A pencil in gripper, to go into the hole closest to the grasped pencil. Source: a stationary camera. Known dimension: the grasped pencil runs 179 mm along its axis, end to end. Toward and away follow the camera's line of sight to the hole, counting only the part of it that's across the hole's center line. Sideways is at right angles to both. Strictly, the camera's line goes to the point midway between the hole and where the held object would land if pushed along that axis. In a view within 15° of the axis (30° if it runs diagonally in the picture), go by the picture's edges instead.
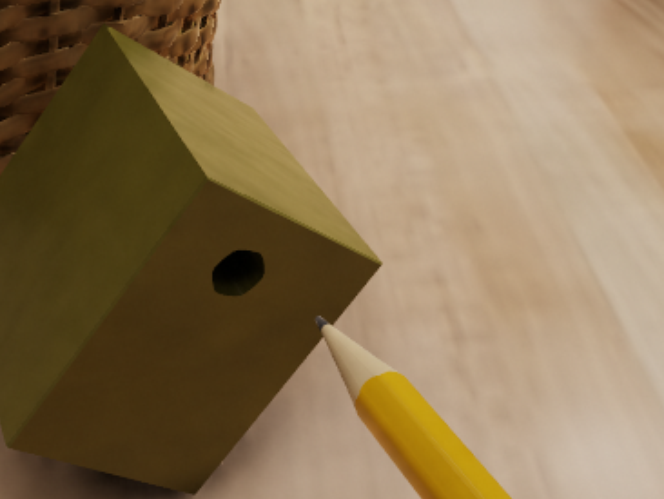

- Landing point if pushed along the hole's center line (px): (259, 234)
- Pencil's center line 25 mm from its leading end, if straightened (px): (408, 449)
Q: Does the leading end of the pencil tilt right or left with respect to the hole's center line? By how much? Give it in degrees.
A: Left, 3°
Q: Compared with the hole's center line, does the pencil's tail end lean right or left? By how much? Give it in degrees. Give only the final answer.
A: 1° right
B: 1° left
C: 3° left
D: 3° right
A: D
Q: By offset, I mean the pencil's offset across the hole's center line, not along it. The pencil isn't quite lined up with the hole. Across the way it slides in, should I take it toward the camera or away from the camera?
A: away
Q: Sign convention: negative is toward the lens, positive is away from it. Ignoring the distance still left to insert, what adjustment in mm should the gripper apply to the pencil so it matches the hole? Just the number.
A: 5
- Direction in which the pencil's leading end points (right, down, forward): [-0.35, -0.39, 0.85]
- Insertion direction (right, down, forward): [-0.35, -0.49, 0.80]
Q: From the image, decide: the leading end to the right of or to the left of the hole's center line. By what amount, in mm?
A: Right, 6 mm
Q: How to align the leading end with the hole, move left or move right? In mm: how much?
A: Left, 6 mm
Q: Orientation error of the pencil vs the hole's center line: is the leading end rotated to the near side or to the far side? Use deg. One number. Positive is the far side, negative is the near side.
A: 5
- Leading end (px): (316, 317)
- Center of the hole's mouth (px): (238, 273)
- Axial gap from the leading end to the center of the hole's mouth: 21 mm
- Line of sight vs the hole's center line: 44°
